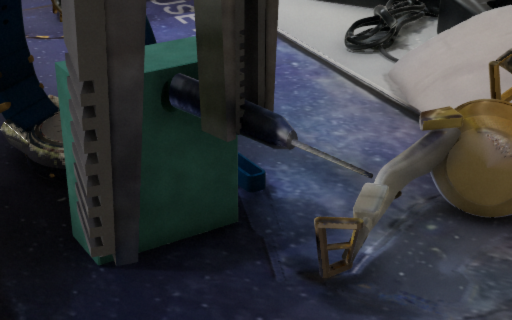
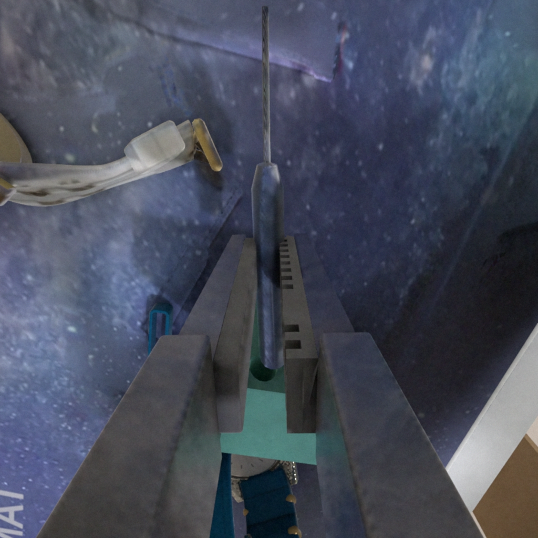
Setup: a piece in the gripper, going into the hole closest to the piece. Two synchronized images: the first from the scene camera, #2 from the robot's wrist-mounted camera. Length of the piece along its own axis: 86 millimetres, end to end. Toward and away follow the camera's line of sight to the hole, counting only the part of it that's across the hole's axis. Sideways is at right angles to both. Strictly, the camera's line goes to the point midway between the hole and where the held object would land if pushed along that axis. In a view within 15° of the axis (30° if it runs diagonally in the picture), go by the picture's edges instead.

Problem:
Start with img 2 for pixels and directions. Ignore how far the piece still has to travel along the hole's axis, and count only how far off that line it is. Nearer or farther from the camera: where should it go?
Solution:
farther
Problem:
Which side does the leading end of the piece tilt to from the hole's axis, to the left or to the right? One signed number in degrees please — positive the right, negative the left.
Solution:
11
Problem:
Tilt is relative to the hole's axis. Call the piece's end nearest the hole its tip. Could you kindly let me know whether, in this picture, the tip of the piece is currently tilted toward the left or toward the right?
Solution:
The tip is tilted toward the right.
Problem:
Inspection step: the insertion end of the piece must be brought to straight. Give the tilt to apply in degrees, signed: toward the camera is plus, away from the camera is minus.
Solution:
2°
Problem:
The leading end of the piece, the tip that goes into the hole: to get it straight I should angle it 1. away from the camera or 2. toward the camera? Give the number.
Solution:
2
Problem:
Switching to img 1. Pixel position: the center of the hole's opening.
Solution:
(172, 95)
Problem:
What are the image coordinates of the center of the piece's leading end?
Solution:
(177, 89)
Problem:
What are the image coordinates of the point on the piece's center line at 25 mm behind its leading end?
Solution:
(226, 110)
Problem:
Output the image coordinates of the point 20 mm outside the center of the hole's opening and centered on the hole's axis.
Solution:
(199, 114)
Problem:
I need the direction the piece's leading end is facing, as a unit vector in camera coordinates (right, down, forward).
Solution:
[-0.70, -0.32, 0.64]
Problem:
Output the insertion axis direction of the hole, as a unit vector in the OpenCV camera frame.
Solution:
[-0.54, -0.38, 0.75]
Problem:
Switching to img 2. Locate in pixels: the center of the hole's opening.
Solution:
(263, 367)
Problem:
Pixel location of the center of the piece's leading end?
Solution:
(273, 357)
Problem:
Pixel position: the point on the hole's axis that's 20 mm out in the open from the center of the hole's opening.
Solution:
(274, 312)
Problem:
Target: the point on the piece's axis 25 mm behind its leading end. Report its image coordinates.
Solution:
(271, 279)
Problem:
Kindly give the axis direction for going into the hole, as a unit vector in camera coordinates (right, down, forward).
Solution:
[-0.17, 0.92, 0.36]
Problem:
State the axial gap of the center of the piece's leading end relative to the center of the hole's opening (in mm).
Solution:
8
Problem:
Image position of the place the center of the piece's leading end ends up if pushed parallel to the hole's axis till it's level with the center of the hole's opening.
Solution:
(269, 379)
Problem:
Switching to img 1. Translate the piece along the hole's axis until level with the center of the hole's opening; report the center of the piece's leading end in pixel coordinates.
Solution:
(166, 82)
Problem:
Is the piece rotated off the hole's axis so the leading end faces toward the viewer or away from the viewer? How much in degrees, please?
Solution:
9° toward
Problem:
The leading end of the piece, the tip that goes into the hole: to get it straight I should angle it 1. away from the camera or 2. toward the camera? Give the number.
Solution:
1
